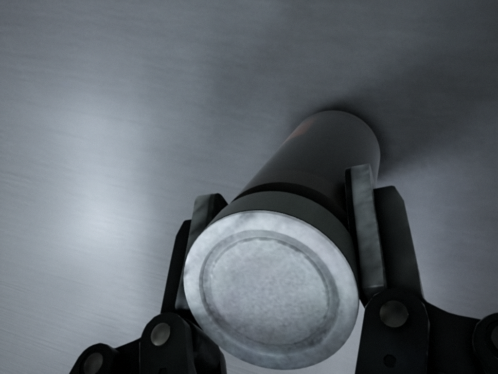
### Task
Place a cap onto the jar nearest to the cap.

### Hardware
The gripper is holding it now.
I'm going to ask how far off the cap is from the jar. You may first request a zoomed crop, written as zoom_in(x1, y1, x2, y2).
zoom_in(140, 104, 410, 374)
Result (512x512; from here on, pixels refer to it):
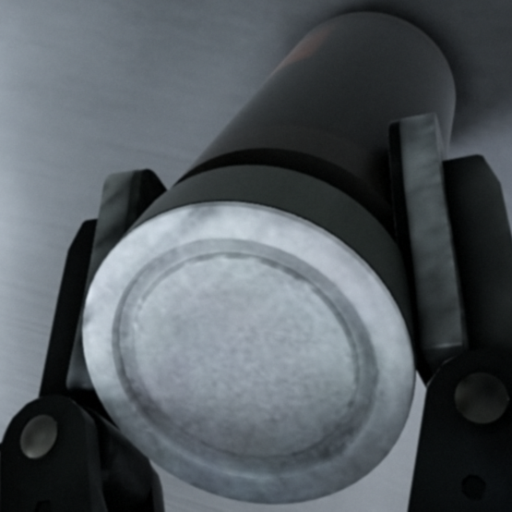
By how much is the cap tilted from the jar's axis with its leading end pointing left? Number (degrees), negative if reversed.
1
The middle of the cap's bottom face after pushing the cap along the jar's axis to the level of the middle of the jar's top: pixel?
(276, 279)
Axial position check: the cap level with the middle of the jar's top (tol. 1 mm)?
no
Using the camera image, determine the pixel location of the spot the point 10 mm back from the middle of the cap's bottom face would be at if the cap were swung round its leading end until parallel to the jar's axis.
(241, 353)
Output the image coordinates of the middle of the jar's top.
(278, 281)
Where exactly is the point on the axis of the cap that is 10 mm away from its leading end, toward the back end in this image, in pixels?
(245, 350)
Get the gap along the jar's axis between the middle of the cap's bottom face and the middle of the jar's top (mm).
8.2
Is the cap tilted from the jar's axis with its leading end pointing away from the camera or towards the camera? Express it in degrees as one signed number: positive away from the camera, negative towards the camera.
4
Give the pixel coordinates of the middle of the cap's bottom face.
(262, 310)
